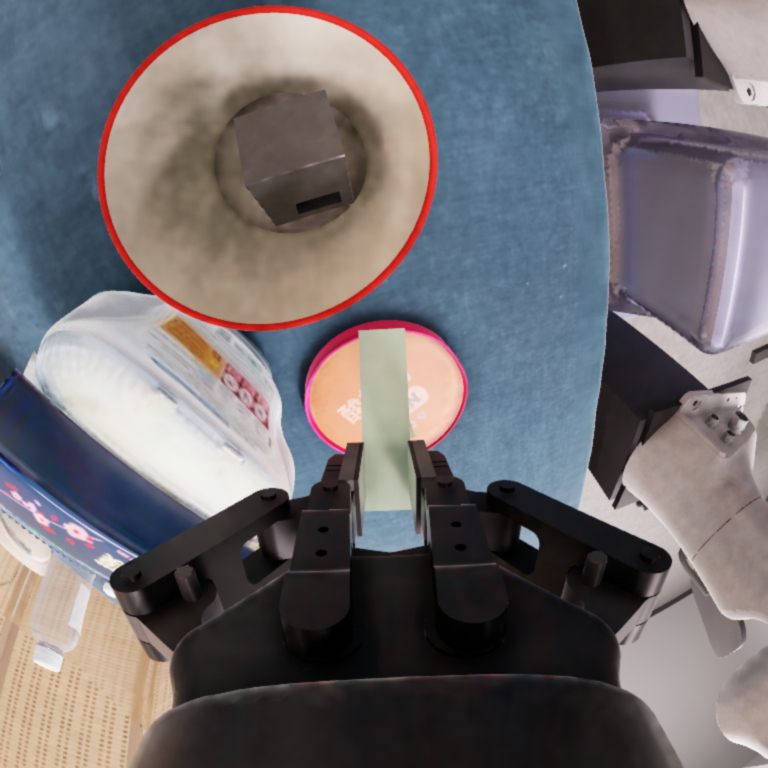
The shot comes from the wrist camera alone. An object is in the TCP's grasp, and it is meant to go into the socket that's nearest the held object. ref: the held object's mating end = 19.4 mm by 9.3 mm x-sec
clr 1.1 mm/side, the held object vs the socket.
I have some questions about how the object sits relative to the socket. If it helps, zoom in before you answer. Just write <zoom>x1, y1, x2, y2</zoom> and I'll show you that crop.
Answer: <zoom>160, 140, 540, 520</zoom>
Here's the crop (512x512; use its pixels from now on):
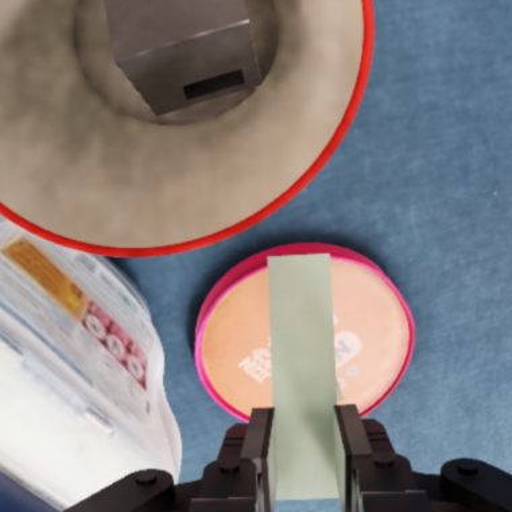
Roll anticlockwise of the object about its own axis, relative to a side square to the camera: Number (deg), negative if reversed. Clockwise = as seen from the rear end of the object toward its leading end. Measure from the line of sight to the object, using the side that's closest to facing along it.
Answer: 2
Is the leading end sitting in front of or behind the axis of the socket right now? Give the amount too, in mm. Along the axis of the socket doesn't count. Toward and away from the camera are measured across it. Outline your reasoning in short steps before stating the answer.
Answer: Leading end at (299, 257), socket at (212, 84)
Gap along the axis ≈ 66.2 mm
Pushed straight in, it lands at (247, 74)
Its miss has a component of 0.9 px toward the viewer
Scale that way ≈ 1.26 px/mm
Offset = 0.9 / 1.26 = 0.7 mm
Final answer: in front, 0.7 mm
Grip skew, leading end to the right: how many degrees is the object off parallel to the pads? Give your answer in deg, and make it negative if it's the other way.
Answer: -1
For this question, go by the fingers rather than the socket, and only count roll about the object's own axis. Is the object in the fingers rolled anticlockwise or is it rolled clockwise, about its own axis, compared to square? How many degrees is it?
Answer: anticlockwise, 2 deg
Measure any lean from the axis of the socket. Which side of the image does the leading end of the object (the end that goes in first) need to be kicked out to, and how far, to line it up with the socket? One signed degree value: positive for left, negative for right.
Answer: 13°
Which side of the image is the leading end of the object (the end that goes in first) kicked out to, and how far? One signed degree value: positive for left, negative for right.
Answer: -13°
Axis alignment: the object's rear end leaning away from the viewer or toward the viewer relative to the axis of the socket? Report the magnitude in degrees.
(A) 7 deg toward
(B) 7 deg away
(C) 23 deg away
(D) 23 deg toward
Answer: A
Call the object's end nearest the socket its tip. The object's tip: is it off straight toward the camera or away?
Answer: Away, by 7°.
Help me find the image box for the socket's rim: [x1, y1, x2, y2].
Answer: [178, 69, 245, 100]
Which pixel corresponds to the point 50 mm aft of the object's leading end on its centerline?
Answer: (305, 417)
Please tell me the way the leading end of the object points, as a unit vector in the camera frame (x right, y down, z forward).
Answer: [-0.04, -1.00, 0.09]
